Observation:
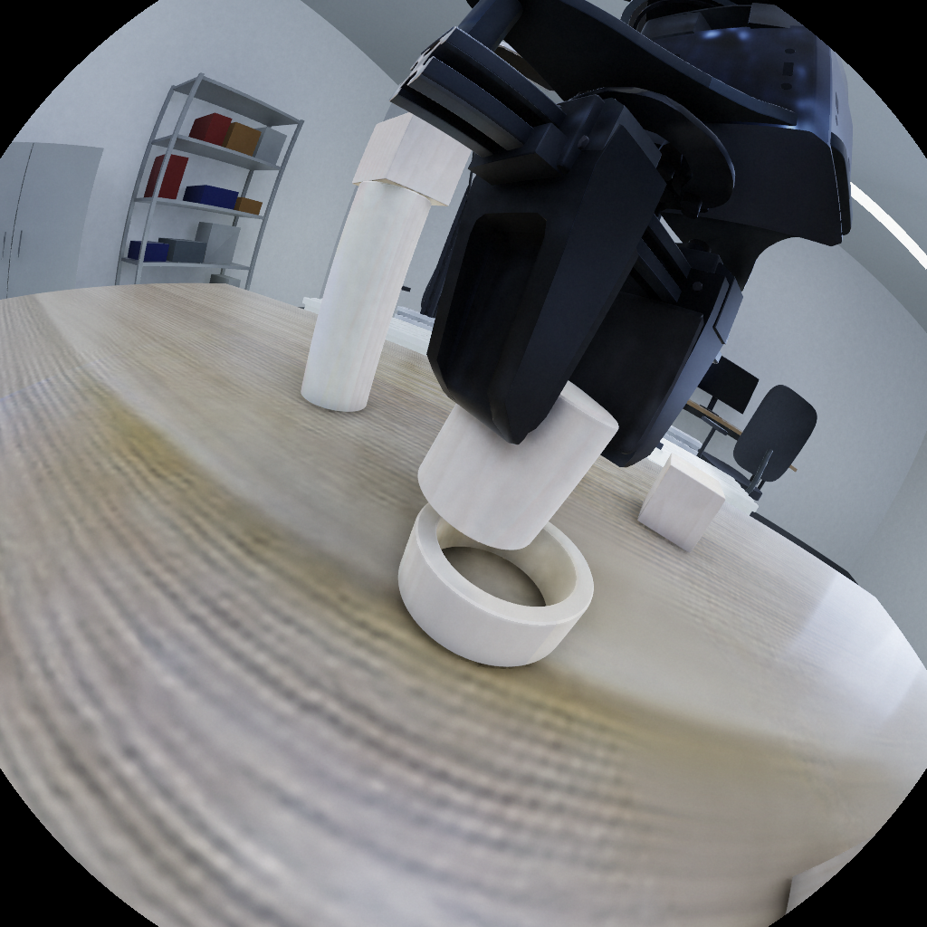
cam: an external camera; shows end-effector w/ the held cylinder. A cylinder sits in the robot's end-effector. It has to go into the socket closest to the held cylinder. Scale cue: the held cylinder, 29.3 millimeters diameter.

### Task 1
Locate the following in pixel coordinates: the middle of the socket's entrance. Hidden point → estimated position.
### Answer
(510, 547)
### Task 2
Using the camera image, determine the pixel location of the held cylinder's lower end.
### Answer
(478, 500)
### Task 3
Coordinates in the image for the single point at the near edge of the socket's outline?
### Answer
(492, 593)
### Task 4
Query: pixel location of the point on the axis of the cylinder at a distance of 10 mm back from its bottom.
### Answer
(502, 465)
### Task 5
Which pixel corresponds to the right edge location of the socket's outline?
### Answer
(577, 578)
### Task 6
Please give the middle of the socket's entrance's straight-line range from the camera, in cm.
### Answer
8.3 cm
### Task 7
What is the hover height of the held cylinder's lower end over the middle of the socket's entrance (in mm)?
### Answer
5 mm
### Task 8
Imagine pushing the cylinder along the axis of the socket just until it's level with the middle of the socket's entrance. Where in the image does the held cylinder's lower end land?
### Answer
(470, 517)
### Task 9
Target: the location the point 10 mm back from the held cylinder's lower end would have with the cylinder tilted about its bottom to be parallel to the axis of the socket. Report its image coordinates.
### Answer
(495, 461)
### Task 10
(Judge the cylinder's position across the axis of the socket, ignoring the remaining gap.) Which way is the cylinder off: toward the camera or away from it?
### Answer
Away from the camera, 4 mm.
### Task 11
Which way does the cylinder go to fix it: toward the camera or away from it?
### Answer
Toward the camera, 4 mm.
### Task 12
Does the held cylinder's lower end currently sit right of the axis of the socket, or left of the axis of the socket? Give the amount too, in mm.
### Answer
Left, 11 mm
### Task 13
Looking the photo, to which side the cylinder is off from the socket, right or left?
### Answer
Left
